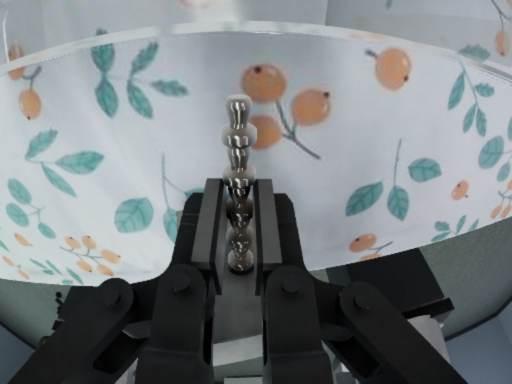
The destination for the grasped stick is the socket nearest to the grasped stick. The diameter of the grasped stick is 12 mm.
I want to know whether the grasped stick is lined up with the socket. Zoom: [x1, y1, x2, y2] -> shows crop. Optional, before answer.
[190, 200, 290, 300]
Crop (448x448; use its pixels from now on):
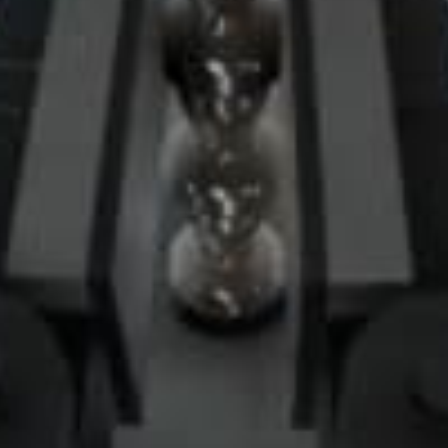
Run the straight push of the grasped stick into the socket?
No. Move the grasped stick 1.5 mm further from the camera. Then push it straight in.
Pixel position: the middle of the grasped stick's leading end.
[228, 280]
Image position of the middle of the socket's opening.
[229, 286]
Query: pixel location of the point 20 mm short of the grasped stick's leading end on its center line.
[224, 153]
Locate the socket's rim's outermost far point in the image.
[227, 237]
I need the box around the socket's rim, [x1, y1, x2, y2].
[163, 237, 294, 339]
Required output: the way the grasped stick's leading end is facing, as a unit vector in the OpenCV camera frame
[-0.03, 0.81, 0.59]
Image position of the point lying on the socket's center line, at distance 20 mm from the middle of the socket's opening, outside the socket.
[225, 162]
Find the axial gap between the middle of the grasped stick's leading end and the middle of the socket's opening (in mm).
3.1 mm
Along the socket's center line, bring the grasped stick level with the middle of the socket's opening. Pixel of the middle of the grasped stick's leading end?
[228, 297]
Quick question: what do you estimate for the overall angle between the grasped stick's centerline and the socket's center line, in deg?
0.8°
